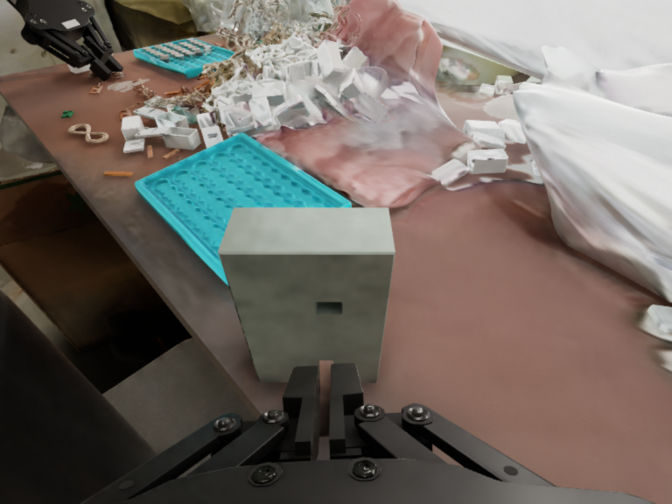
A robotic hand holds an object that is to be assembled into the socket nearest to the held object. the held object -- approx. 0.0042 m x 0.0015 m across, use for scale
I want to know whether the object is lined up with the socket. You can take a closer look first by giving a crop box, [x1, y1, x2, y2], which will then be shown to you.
[230, 240, 460, 470]
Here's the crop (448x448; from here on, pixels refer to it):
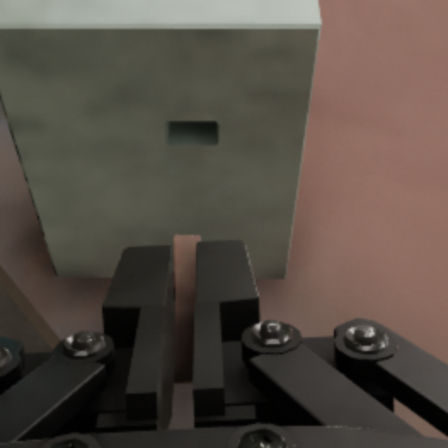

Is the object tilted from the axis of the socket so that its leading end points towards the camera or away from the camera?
Towards

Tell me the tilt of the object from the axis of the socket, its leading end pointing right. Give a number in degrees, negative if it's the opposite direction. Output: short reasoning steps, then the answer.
Leading end at [187, 236]
20 mm back along its center line: [187, 371]
If it were straight, that would be at [182, 363]
The difference has a component of 5.1 px right
At about 6.95 px/mm, that's 5.1 / 6.95 = 0.7 mm
Its back end leans asin(0.7 / 20) = 2° that way, so its leading end points left
Answer: -2

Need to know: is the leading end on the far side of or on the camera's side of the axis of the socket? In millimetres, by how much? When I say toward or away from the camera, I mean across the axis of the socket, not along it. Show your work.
Leading end at [187, 236], socket at [191, 133]
Gap along the axis ≈ 15.2 mm
Pushed straight in, it lands at [189, 159]
Its miss has a component of 25.7 px away from the camera
Scale that way ≈ 3.5 px/mm
Offset = 25.7 / 3.5 = 7.3 mm
Answer: 7.3 mm to the far side

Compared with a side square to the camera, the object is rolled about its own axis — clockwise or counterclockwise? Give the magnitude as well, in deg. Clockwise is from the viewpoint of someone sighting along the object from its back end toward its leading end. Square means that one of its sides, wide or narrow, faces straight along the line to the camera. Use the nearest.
6° clockwise
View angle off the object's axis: 71°
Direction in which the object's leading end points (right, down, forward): [-0.02, -0.81, 0.59]
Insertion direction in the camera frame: [0.01, -0.68, 0.73]
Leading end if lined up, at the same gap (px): [189, 211]
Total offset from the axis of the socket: 7.3 mm
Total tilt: 11°
